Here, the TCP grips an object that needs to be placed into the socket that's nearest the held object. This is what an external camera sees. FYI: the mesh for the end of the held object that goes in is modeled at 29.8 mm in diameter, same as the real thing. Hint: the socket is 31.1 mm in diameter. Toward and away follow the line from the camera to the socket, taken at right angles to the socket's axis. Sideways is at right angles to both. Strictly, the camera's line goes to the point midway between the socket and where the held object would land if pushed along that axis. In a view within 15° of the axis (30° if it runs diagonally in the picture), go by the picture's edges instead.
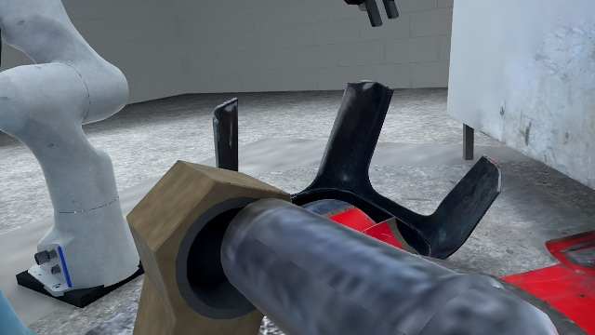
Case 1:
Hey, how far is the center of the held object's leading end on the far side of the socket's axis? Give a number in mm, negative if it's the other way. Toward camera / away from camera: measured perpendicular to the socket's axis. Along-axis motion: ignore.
4.9
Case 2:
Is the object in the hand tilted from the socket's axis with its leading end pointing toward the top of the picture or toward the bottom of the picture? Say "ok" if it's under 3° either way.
ok
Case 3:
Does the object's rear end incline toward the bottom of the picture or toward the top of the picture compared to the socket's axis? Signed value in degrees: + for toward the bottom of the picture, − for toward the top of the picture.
-1.0
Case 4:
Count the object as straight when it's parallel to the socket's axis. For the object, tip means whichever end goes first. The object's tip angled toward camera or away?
away
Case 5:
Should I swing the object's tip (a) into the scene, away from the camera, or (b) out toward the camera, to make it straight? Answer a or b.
b
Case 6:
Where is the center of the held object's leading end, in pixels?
(266, 246)
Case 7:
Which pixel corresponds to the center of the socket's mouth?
(237, 258)
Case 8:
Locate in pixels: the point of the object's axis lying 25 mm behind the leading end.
(310, 274)
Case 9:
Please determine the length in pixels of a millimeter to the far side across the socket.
2.9
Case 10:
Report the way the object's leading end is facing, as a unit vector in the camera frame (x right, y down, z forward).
[-0.51, -0.14, 0.85]
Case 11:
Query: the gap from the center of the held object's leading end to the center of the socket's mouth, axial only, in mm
1.2
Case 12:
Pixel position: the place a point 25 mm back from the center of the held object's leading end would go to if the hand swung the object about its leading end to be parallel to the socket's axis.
(312, 278)
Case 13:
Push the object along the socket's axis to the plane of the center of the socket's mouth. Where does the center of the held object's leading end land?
(264, 245)
